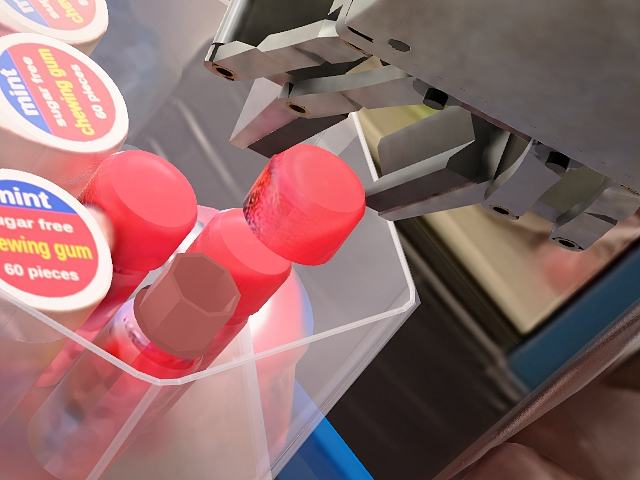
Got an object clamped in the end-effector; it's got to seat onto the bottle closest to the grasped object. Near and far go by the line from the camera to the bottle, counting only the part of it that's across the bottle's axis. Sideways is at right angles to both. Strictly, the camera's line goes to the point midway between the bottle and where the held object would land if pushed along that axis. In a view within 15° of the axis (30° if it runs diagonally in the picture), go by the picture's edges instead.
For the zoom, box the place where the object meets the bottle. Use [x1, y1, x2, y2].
[110, 140, 370, 400]
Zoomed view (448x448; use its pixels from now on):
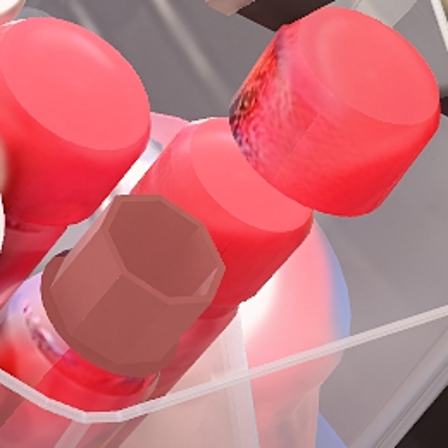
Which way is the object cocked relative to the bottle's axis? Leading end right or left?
right
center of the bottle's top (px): (163, 248)
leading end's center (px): (308, 149)
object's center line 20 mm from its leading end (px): (371, 62)
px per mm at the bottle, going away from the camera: 3.9
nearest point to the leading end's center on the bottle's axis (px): (266, 127)
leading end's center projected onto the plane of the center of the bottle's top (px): (205, 267)
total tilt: 5°
